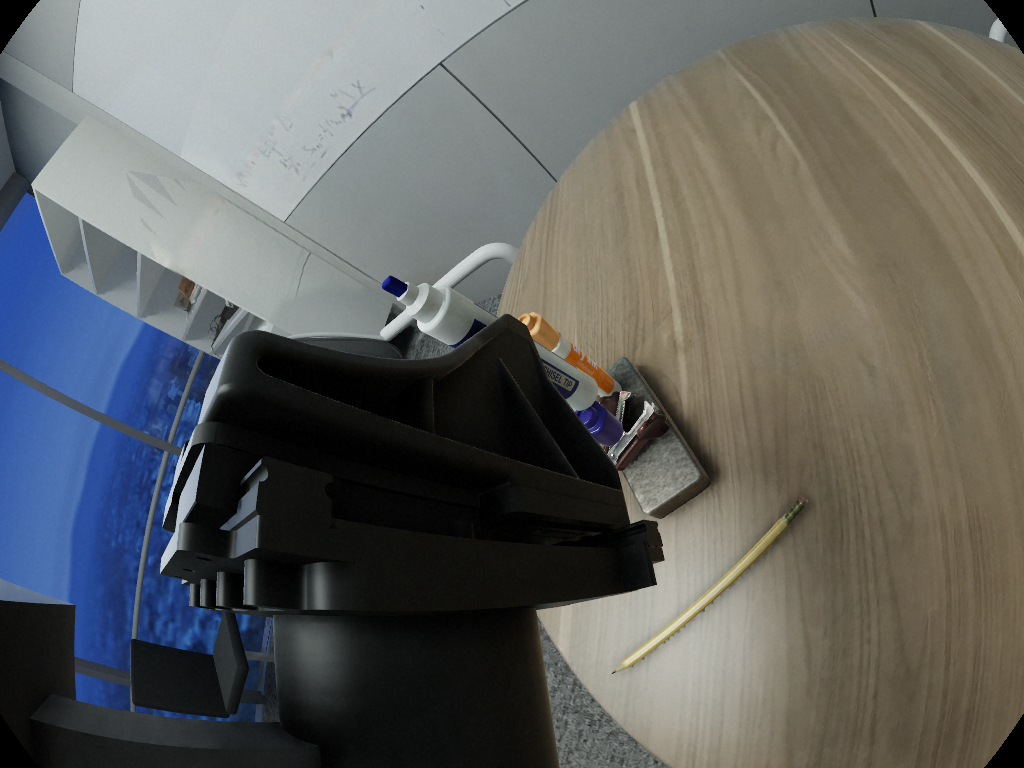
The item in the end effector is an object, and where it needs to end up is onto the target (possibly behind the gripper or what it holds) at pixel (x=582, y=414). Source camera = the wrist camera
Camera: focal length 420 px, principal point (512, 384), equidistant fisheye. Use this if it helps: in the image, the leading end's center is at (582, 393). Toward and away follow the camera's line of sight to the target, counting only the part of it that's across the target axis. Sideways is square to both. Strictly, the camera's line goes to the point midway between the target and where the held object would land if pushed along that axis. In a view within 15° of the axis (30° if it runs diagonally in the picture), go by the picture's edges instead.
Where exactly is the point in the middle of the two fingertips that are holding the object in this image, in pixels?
(494, 334)
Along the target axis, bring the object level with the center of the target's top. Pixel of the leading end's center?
(586, 396)
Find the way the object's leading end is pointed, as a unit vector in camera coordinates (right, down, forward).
[0.66, 0.33, 0.67]
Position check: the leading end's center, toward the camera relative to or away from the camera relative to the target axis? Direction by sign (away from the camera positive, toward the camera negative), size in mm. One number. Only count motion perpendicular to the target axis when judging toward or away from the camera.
4.4
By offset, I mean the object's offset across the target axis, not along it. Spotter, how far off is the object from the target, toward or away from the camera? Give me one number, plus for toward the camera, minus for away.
-4.4 mm
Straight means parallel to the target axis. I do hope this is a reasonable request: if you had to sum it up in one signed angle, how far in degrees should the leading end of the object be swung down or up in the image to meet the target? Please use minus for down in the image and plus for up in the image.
-4°
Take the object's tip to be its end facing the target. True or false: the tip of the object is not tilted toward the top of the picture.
False
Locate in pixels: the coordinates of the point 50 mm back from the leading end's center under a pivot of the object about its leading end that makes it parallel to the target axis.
(517, 346)
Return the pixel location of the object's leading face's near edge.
(594, 401)
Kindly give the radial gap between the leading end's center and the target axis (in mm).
9.5 mm
